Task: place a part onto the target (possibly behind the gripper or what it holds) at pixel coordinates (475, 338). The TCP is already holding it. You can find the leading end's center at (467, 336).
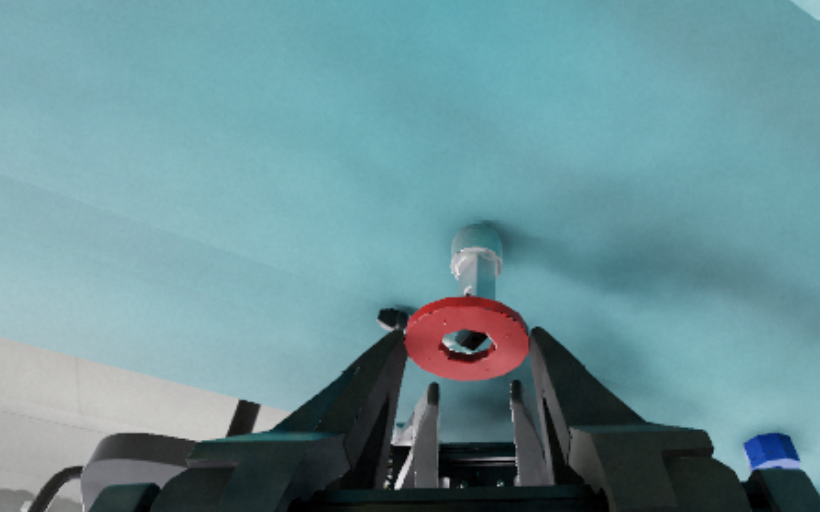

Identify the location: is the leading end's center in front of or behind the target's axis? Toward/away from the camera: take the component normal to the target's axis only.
In front
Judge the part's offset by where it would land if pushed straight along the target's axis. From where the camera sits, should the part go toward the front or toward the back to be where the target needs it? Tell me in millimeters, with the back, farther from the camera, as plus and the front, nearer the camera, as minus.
+7.1 mm
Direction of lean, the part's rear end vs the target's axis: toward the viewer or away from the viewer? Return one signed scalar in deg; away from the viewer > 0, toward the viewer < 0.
4
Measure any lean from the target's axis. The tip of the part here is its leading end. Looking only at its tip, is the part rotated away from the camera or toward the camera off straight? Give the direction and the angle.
Toward the camera, 4°
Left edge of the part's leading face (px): (404, 334)
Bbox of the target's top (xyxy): [456, 324, 494, 352]
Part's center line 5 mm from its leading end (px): (467, 347)
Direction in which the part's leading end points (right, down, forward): [0.00, -0.80, 0.60]
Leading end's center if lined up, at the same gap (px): (475, 349)
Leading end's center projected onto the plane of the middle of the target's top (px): (467, 325)
